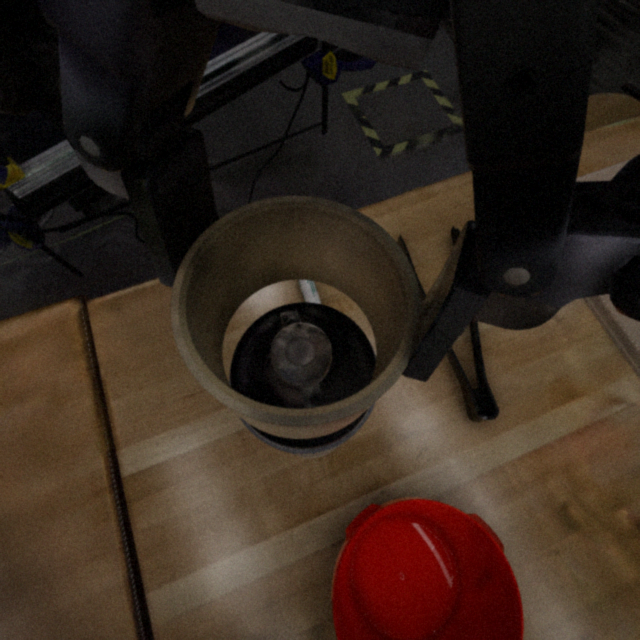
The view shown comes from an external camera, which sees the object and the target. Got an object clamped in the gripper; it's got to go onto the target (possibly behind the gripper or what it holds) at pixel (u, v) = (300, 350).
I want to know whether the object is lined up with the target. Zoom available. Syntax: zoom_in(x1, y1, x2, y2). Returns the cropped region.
zoom_in(180, 200, 430, 450)
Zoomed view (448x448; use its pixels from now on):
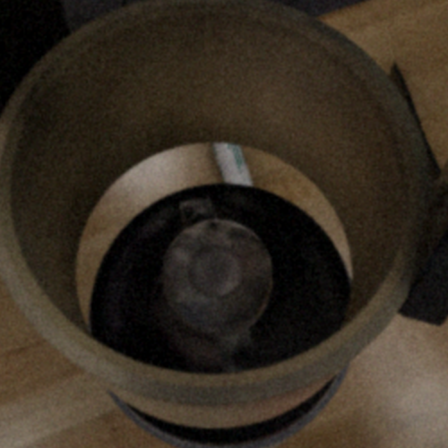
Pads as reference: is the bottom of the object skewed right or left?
left
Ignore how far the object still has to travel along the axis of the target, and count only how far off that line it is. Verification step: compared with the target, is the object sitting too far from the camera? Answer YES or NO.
NO
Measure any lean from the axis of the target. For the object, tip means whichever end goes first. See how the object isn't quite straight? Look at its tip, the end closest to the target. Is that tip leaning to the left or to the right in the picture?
Left
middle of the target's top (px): (216, 269)
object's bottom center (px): (215, 265)
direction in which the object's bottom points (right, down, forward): [-0.04, 0.36, 0.93]
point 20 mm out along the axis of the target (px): (211, 238)
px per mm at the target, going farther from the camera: 4.5
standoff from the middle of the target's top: 4.8 mm
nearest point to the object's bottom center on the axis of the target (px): (215, 262)
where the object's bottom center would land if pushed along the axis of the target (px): (216, 272)
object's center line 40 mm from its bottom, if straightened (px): (202, 190)
